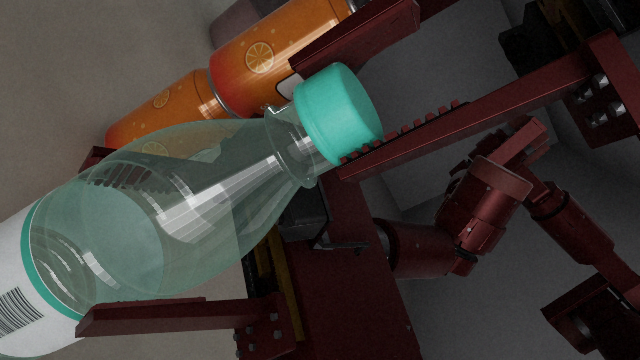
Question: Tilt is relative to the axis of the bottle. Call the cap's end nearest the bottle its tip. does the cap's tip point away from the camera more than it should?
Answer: yes
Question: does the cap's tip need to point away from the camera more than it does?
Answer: no
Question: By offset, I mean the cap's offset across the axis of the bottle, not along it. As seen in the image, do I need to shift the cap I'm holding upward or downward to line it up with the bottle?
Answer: downward
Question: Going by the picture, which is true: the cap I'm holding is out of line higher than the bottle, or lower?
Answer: higher
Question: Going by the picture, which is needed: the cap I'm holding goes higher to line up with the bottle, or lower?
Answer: lower
